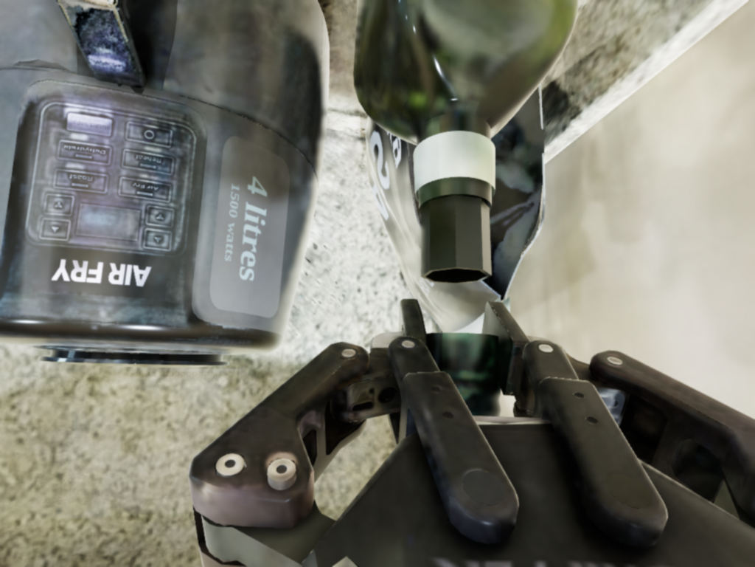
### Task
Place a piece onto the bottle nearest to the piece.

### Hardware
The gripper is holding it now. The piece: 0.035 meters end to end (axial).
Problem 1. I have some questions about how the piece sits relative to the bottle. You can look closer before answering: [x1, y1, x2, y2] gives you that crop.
[390, 190, 580, 380]
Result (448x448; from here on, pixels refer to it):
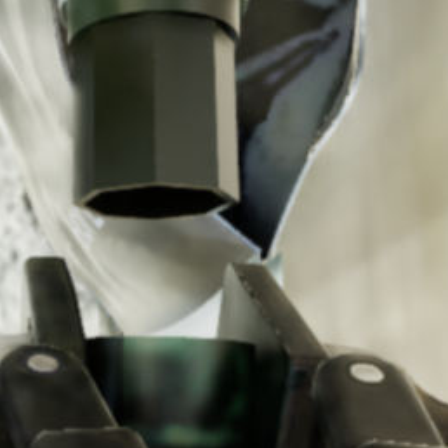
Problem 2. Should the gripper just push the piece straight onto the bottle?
No. Shift the piece 0.0108 m nearer to the camera. Then guide it straight on.
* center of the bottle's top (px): (154, 203)
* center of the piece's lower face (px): (157, 344)
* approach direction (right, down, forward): [0.03, -0.98, 0.22]
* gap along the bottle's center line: 0.0211 m
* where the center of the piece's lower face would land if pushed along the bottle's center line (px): (155, 218)
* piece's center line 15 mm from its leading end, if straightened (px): (159, 439)
